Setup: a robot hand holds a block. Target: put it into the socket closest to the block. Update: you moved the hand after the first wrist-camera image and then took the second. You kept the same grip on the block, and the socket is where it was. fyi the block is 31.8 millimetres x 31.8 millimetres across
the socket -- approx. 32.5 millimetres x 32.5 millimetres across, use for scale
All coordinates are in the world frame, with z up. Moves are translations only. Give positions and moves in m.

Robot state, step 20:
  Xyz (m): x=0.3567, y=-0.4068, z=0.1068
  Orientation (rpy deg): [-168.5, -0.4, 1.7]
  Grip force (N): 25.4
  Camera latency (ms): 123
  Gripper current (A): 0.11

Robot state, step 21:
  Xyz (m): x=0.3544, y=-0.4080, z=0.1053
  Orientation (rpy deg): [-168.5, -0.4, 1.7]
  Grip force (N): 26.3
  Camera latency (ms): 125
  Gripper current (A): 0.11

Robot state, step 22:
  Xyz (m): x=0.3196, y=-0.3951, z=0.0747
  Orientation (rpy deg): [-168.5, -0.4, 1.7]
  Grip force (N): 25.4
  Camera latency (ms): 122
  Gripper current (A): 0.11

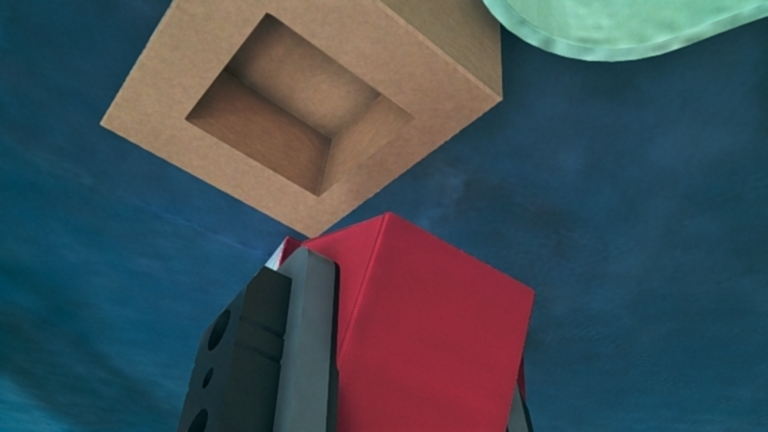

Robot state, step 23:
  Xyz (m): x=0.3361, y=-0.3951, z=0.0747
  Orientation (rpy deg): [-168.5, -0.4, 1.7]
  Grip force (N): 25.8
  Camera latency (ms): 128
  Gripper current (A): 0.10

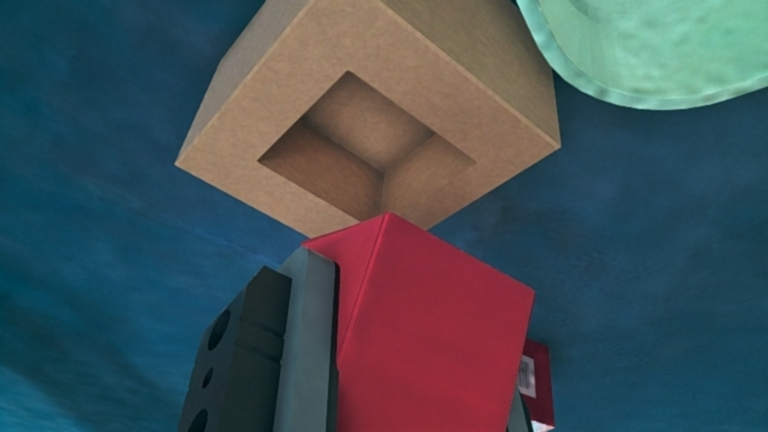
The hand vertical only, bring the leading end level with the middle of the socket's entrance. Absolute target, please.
x=0.3361, y=-0.3951, z=0.0521
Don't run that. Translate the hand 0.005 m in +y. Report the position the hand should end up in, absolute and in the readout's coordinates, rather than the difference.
x=0.3361, y=-0.3901, z=0.0747
